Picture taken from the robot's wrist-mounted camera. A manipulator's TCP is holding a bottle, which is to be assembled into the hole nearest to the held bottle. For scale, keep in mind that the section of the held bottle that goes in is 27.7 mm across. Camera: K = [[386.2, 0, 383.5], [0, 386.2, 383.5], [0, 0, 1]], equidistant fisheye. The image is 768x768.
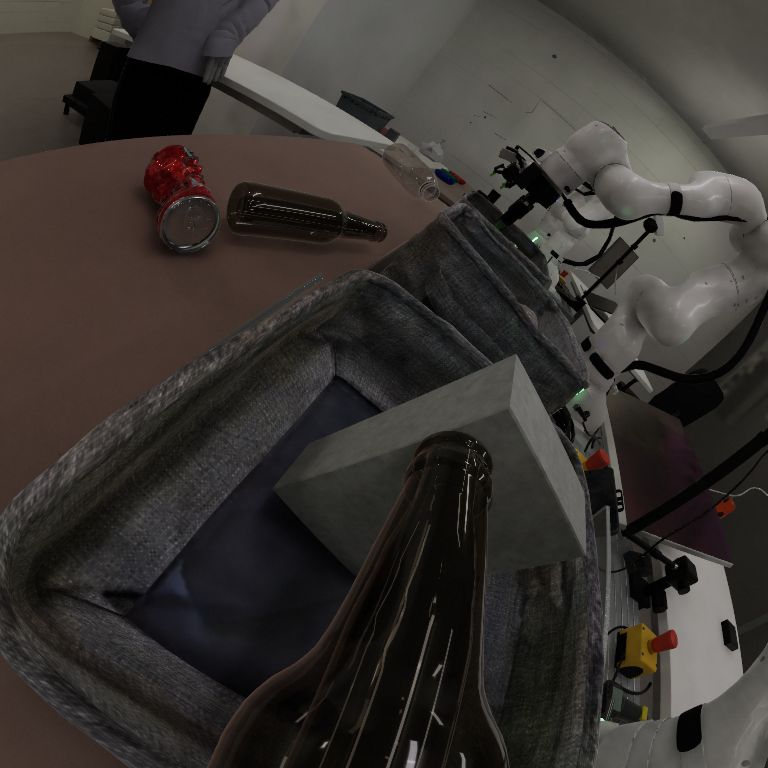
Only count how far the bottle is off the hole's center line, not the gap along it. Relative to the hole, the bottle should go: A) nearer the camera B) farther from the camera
B
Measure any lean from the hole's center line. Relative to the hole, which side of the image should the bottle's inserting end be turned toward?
Right
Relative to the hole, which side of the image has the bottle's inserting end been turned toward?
Left
